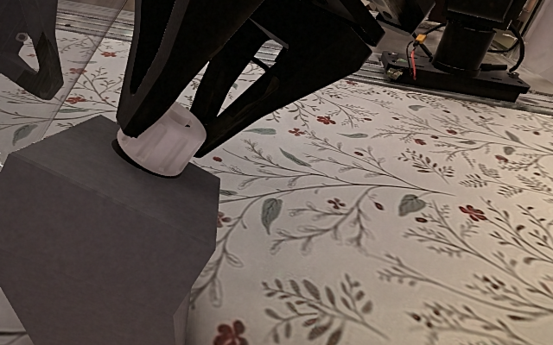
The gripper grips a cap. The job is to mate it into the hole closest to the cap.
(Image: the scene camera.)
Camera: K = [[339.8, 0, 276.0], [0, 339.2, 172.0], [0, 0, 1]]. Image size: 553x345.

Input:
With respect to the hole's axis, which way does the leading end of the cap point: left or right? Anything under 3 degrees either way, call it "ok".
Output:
left

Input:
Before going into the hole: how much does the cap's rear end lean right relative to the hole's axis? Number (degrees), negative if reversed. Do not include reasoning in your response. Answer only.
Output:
6

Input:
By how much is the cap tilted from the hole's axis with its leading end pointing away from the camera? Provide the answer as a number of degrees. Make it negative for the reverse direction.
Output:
9

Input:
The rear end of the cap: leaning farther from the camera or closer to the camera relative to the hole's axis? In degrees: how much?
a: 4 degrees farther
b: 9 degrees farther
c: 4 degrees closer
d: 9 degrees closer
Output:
d
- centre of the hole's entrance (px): (148, 158)
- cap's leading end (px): (151, 151)
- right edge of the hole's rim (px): (181, 174)
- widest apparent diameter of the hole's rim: 77 px
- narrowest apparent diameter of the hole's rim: 25 px
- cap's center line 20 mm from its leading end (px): (179, 113)
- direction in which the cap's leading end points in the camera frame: [-0.64, 0.71, 0.30]
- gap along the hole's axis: 3 mm
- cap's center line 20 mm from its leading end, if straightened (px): (175, 108)
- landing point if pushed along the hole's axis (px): (148, 157)
